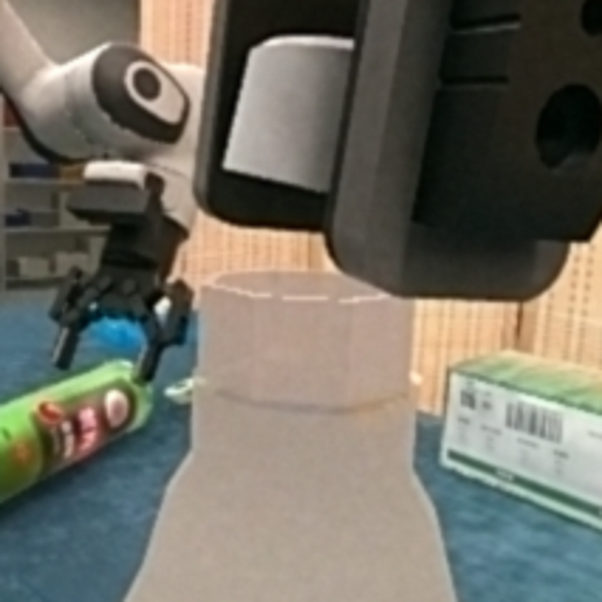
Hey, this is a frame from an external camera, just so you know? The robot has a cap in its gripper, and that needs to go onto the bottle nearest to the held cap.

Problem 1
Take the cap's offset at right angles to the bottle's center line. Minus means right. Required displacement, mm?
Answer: 5.0 mm
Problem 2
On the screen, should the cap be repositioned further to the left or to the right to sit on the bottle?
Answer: It should be repositioned further to the left.
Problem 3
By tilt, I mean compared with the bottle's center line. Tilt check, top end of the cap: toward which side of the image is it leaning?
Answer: Right
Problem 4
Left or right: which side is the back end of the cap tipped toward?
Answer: Right
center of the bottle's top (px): [305, 282]
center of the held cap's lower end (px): [353, 198]
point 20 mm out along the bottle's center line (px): [312, 106]
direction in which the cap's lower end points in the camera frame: [-0.23, 0.96, 0.14]
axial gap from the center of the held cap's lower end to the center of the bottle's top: 9.8 mm
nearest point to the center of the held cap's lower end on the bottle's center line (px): [308, 197]
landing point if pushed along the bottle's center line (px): [348, 283]
